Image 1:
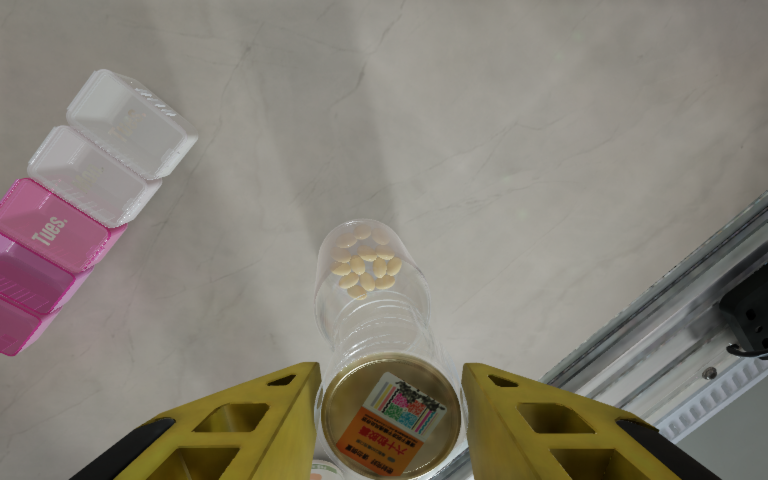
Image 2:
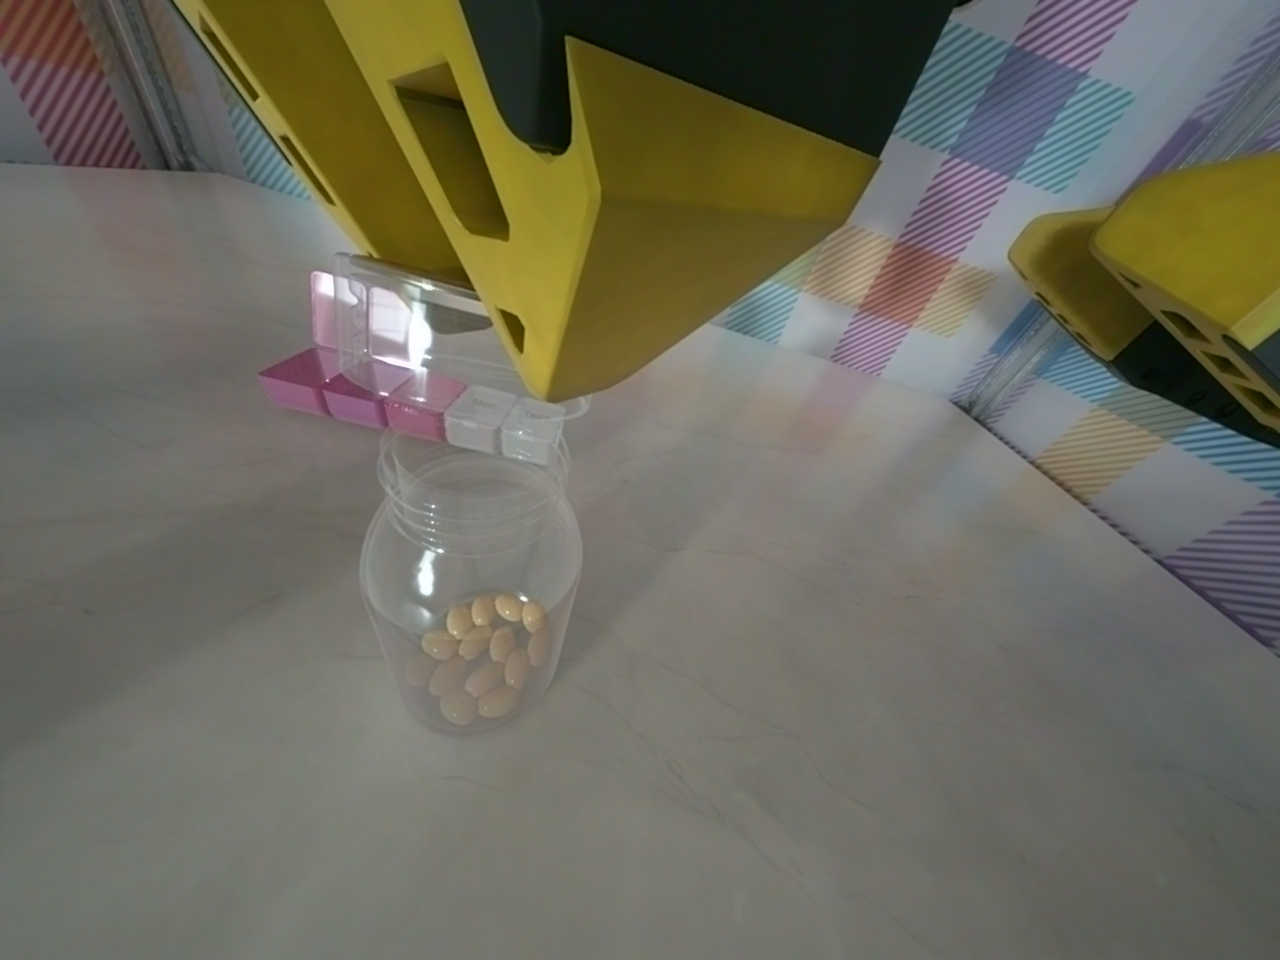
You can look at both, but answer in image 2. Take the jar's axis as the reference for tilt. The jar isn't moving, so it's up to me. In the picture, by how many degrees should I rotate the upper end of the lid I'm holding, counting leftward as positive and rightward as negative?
5°
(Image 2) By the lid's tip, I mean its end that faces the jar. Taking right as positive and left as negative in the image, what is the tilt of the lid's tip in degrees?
-5°
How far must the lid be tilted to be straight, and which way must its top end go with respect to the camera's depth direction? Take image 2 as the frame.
14 degrees, top end toward the camera
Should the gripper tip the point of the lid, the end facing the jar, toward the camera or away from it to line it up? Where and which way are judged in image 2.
Away from it
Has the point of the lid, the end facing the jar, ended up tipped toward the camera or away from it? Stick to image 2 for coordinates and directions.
Toward the camera
